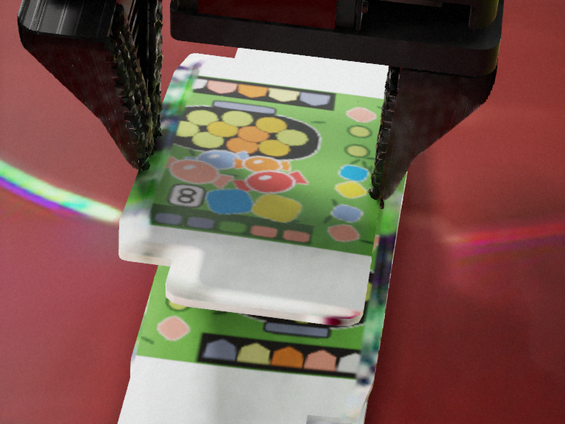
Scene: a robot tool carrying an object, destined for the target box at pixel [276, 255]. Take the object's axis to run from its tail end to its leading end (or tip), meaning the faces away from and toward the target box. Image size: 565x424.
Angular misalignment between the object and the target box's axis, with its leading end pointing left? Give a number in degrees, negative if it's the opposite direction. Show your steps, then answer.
Leading end at (265, 164)
10 mm back along its center line: (267, 130)
If it were straight, that would be at (263, 135)
The difference has a component of 4.5 px right
At about 3.96 px/mm, that's 4.5 / 3.96 = 1.1 mm
Its tail end leans asin(1.1 / 10) = 6° that way, so its leading end points left
Final answer: 6

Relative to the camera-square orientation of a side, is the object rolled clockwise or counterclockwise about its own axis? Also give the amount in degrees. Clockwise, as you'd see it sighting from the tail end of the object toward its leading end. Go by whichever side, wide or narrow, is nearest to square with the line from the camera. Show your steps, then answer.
Across its leading end, its midline runs from (147, 149) to (383, 179)
Square to the camera, that would run from (146, 154) to (383, 174)
So it's rolled about 5° clockwise
Final answer: Clockwise, 5°

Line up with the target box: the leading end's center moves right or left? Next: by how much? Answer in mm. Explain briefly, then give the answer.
Leading end at (265, 164), target box at (276, 255)
Gap along the axis ≈ 27.3 mm
Pushed straight on, it lands at (268, 238)
Its miss has a component of 7.0 px left
Scale that way ≈ 3.78 px/mm
Offset = 7.0 / 3.78 = 1.9 mm
Final answer: Right, 1.9 mm

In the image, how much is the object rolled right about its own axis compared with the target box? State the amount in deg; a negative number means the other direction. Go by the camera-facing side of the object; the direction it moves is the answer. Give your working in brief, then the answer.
Across its leading end, its midline runs from (147, 149) to (383, 179)
Matched to the target box, that would run from (148, 147) to (383, 181)
So it's rolled about 2° right
Final answer: 2

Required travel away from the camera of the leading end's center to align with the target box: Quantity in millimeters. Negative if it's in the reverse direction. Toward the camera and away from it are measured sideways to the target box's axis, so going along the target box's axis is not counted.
-6.3

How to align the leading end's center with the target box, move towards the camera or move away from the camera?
Towards

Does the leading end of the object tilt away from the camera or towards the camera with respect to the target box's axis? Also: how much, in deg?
Towards, 12°

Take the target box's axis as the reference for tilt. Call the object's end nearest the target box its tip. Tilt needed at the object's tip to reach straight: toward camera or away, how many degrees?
Away, 12°

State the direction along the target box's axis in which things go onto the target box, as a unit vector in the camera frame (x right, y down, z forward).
[0.03, 0.71, 0.71]

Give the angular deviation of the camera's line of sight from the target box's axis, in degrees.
44°

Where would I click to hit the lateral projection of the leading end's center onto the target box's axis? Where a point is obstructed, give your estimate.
(273, 181)
